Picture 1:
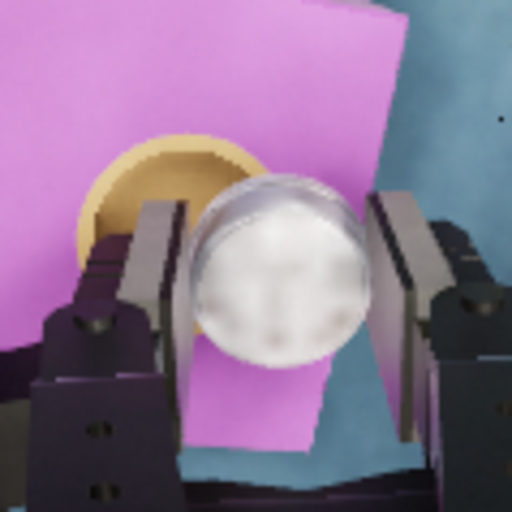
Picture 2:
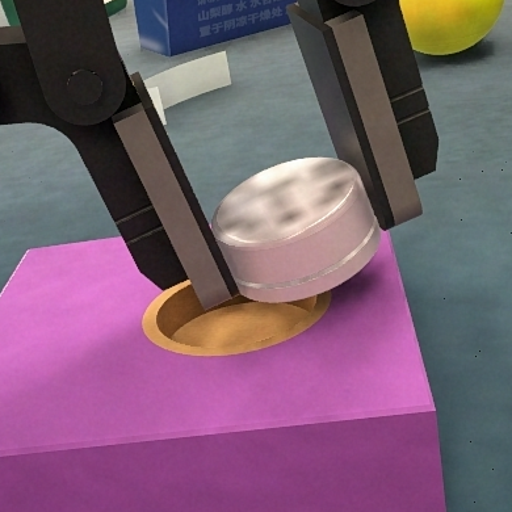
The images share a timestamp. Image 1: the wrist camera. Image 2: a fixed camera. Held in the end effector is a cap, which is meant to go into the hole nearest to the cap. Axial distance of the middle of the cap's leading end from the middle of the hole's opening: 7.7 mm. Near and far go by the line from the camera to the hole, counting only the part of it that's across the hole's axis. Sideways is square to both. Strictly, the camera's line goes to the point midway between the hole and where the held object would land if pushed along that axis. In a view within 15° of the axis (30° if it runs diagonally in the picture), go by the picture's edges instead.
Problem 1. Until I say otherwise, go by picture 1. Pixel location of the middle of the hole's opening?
(184, 238)
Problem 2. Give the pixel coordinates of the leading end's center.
(278, 256)
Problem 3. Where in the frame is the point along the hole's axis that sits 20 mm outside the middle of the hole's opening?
(206, 285)
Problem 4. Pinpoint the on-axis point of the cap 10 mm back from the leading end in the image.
(280, 285)
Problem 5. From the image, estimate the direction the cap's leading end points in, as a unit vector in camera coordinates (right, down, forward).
[-0.03, -0.20, 0.98]
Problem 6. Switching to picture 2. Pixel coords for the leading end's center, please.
(304, 253)
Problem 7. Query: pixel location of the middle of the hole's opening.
(235, 305)
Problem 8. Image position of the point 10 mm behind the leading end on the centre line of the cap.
(286, 206)
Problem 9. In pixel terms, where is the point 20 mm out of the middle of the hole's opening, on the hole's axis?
(216, 203)
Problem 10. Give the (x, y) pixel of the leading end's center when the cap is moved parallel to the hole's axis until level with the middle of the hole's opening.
(310, 291)
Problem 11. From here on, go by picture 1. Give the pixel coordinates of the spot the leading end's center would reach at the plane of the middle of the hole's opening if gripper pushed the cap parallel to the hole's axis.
(266, 239)
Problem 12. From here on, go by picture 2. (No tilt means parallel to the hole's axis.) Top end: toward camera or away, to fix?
away
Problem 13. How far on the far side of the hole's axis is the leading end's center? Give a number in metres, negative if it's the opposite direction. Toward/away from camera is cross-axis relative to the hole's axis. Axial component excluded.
0.000
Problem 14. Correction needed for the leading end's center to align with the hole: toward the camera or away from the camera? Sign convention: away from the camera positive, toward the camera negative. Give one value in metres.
0.000
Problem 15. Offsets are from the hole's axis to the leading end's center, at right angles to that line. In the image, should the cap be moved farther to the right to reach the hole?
No
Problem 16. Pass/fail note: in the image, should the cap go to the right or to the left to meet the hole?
To the left
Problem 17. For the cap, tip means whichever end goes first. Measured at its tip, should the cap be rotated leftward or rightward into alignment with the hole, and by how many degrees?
Leftward, 11°
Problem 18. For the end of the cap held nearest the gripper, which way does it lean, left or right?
left
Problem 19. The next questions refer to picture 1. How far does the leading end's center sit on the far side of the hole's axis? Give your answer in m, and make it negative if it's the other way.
+0.008
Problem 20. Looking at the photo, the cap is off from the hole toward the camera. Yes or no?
No
